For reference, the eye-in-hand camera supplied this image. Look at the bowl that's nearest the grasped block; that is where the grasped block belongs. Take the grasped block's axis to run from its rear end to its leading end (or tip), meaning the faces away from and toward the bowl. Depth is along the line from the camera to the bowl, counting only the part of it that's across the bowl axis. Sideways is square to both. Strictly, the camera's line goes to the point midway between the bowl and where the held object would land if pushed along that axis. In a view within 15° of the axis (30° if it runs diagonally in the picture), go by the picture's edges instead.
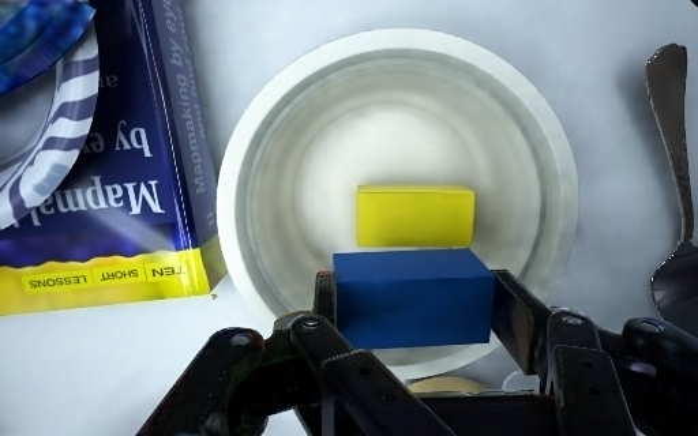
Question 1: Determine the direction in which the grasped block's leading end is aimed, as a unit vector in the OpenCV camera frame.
[-0.07, -0.29, 0.95]

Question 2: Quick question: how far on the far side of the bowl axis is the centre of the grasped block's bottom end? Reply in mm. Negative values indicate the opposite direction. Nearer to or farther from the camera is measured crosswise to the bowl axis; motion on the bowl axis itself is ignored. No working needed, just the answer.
23.9

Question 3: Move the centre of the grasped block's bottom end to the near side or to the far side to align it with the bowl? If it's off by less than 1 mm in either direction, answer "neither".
Near side

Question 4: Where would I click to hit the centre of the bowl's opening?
(398, 218)

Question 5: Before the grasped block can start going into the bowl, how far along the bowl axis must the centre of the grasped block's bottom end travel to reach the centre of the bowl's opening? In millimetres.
Unclear from nearly end-on: about 2 to 22 mm. A side view would help.

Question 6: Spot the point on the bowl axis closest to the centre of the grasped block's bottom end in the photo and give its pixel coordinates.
(400, 221)

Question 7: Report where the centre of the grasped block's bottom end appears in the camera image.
(400, 280)

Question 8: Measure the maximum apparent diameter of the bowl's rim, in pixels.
325 px

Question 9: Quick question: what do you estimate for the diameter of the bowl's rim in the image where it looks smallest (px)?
311 px

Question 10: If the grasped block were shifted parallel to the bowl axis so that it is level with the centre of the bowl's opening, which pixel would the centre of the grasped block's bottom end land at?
(399, 275)

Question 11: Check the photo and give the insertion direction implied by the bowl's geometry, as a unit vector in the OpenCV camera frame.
[-0.01, -0.21, 0.98]

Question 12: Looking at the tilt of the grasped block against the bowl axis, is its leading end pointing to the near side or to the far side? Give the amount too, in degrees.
Near side, 5.6°

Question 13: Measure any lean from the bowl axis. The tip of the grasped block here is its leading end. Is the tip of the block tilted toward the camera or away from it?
toward

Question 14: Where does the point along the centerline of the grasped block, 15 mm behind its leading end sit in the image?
(408, 296)

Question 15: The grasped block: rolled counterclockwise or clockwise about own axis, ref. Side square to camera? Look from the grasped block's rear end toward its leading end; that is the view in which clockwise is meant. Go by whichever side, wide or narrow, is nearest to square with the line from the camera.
Clockwise

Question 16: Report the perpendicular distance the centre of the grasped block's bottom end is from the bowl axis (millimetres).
26.0 mm
